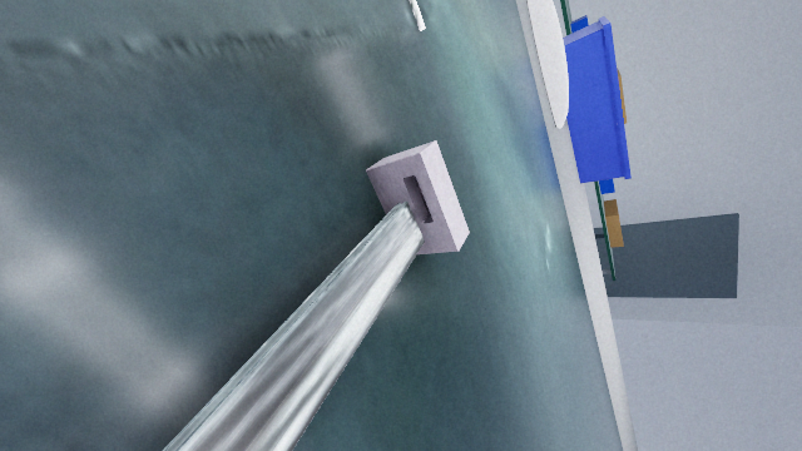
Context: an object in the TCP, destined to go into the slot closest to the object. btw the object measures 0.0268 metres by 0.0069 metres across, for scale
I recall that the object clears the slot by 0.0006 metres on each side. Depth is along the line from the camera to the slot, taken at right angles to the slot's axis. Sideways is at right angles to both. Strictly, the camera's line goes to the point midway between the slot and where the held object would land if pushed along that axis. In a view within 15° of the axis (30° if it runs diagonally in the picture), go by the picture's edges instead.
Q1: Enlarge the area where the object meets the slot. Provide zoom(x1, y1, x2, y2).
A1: zoom(300, 110, 530, 340)
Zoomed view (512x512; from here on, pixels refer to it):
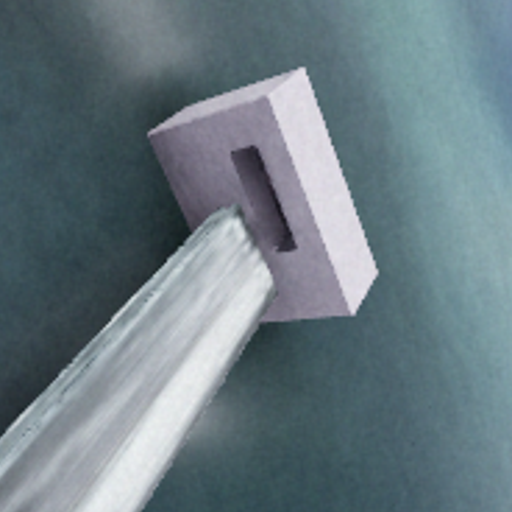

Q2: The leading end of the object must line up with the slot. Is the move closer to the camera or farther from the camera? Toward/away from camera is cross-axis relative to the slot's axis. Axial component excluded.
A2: closer

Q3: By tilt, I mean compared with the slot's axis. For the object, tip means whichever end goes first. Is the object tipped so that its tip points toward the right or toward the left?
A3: Its tip points toward the left.

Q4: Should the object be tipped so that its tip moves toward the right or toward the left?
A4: Its tip should move toward the right.

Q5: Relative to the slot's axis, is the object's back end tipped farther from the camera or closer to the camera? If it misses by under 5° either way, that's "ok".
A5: ok

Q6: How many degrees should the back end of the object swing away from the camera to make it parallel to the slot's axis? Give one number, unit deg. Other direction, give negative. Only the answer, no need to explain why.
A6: 4

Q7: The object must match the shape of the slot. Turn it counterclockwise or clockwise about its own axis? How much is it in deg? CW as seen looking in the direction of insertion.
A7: 0°

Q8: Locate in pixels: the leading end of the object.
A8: (248, 252)

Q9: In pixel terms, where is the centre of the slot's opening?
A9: (264, 201)

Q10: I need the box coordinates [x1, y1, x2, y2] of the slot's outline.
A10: [228, 144, 298, 254]

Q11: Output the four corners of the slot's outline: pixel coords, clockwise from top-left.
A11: (228, 152), (256, 144), (298, 249), (270, 254)

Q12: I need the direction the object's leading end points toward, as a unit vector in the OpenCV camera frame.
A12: [0.39, -0.48, 0.78]

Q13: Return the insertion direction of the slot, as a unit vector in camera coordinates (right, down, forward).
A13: [0.46, -0.49, 0.74]

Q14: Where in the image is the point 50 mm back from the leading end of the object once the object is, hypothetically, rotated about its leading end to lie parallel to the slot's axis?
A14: (137, 378)

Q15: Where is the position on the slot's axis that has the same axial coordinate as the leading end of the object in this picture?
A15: (259, 206)

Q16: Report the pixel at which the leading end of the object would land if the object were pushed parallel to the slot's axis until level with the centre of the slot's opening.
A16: (252, 247)
